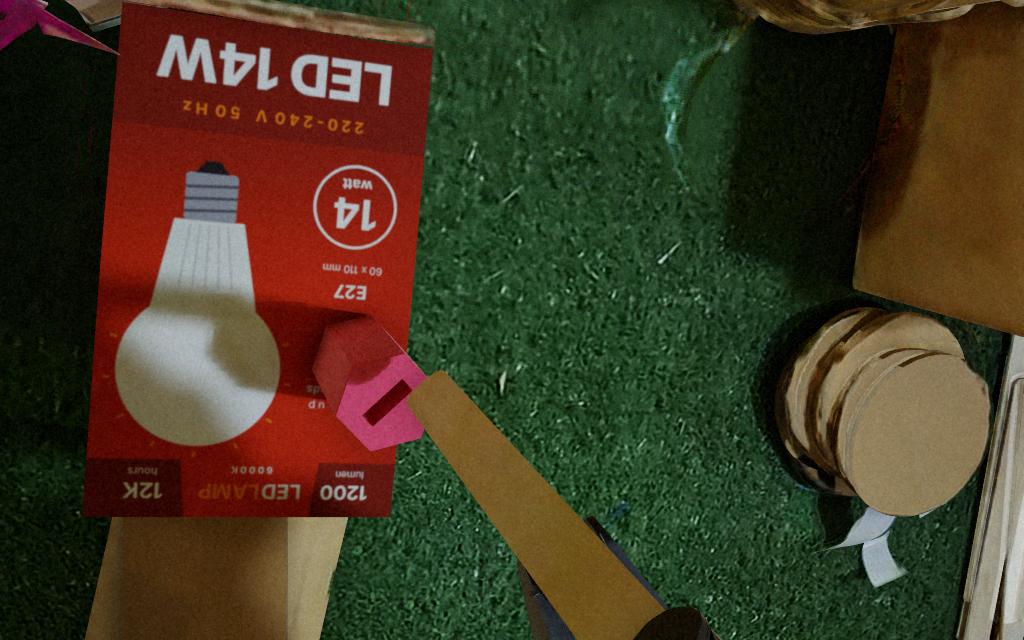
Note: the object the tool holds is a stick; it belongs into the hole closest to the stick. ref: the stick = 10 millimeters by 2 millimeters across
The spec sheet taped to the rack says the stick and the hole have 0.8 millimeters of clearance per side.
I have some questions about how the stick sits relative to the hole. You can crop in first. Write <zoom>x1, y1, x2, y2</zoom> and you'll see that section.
<zoom>330, 290, 520, 480</zoom>
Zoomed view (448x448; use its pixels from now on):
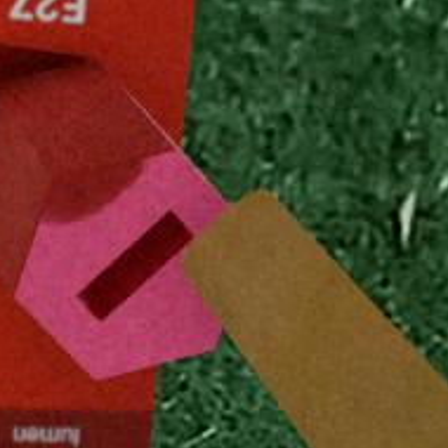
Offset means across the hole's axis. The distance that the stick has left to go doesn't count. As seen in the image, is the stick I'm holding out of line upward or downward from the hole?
upward
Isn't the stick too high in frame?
Yes
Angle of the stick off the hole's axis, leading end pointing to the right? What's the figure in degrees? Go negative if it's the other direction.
-1
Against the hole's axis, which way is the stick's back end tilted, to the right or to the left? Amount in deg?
1° right
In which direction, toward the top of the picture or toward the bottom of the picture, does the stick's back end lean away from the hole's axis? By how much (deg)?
1° down
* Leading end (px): (223, 227)
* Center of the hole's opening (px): (135, 266)
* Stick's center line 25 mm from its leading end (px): (298, 318)
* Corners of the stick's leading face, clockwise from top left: (177, 252), (254, 185), (268, 201), (192, 268)
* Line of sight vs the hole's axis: 19°
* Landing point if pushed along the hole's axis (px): (195, 193)
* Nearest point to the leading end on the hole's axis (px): (160, 303)
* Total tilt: 1°
